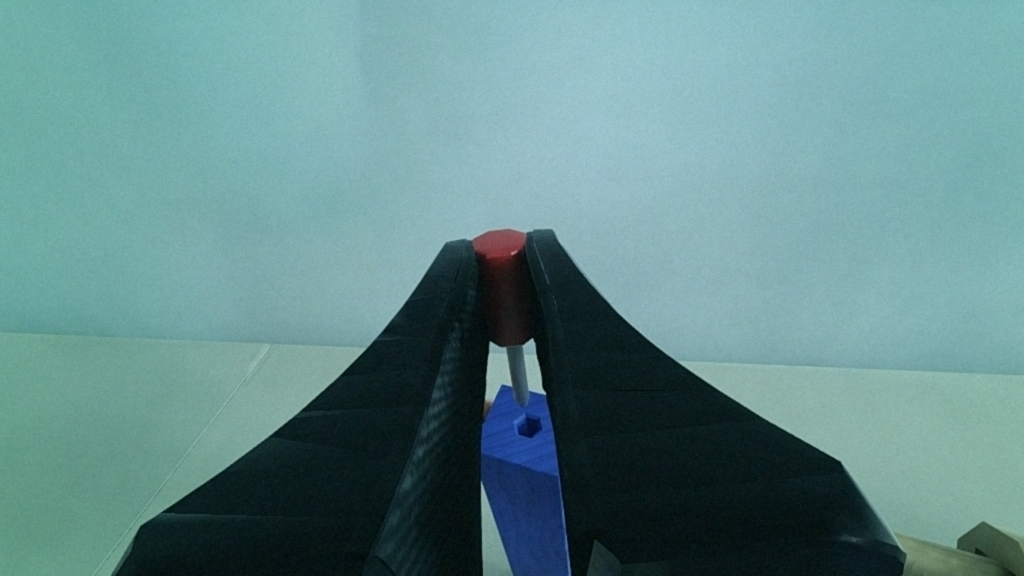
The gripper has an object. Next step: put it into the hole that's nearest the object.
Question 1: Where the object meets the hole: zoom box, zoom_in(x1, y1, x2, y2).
zoom_in(440, 290, 610, 460)
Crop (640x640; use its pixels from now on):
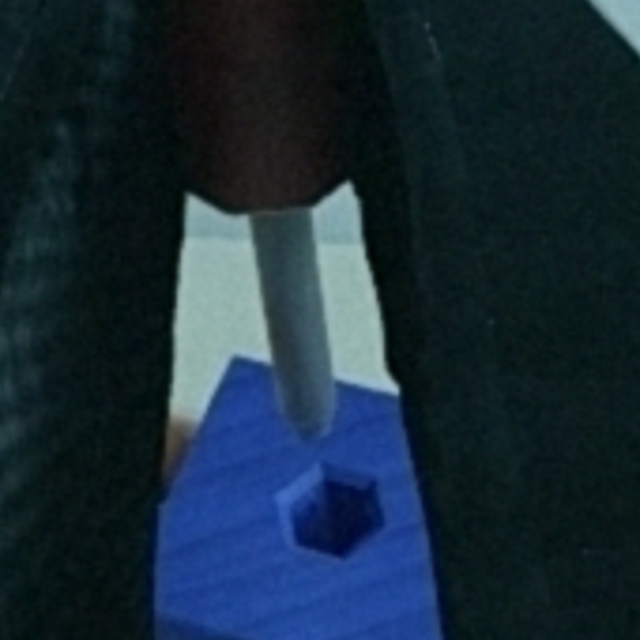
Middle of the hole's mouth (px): [331, 510]
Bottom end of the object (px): [312, 431]
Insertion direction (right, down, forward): [0.11, 0.76, 0.64]
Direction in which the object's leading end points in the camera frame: [0.12, 0.86, 0.50]

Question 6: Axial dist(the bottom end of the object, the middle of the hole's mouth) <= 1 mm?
No
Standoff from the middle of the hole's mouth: 5 mm
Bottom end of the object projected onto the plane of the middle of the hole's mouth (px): [318, 470]
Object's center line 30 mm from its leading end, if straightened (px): [262, 130]

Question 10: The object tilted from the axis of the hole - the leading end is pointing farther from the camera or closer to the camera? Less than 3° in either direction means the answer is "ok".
Closer

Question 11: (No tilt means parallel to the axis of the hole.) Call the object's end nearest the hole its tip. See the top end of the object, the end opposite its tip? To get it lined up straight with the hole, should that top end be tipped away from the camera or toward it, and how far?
Toward the camera, 9 degrees.

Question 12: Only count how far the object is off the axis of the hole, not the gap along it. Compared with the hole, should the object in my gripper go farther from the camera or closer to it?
It should go closer to the camera.

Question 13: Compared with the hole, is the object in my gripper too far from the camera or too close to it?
It's too far from the camera.
